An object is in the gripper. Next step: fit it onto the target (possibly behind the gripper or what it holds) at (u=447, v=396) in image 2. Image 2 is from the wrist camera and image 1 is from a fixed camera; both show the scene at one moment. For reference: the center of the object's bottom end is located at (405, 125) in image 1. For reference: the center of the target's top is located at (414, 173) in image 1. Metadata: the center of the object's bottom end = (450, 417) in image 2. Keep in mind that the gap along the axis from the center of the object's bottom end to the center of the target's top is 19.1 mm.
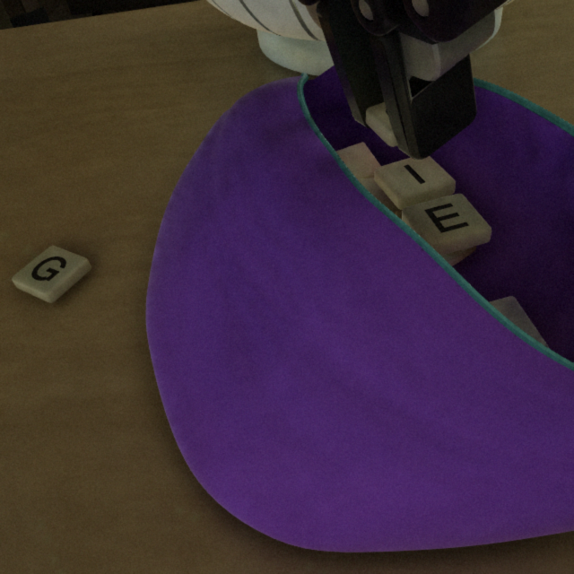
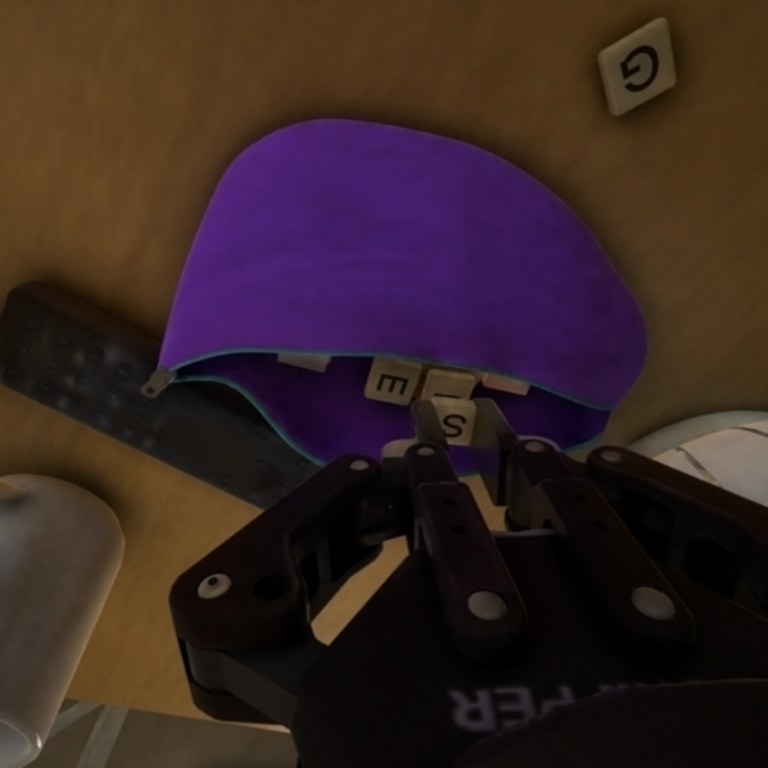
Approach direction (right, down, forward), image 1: [0.13, 0.70, 0.70]
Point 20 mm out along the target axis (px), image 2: (455, 429)
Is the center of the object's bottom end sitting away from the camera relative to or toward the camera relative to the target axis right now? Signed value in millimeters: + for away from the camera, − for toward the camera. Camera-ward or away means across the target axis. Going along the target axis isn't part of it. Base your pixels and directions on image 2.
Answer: -5
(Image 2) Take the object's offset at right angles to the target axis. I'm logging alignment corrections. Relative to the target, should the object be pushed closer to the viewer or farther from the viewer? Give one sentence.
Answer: It should be pushed farther from the viewer.
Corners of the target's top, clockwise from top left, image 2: (430, 374), (476, 380), (463, 417), (419, 412)
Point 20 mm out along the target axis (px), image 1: (415, 113)
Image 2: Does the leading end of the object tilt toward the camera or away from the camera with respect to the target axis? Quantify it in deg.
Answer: Toward, 3°
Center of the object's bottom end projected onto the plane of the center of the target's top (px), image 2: (443, 386)
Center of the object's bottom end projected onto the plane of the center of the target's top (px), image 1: (404, 183)
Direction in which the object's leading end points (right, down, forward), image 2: [-0.04, -0.63, 0.78]
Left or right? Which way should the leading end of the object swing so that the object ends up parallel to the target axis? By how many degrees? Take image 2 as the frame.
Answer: Left, 1°
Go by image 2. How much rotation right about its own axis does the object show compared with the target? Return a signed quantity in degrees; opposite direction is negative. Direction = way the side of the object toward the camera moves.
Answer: 0
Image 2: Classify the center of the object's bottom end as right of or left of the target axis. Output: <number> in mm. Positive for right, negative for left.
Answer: -1
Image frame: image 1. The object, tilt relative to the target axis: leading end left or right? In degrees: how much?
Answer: Left, 3°
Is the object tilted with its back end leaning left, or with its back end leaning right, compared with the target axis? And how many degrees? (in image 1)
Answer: Right, 3°
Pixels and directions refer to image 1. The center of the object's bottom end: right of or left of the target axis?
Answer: Left
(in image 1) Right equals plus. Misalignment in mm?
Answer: -3 mm
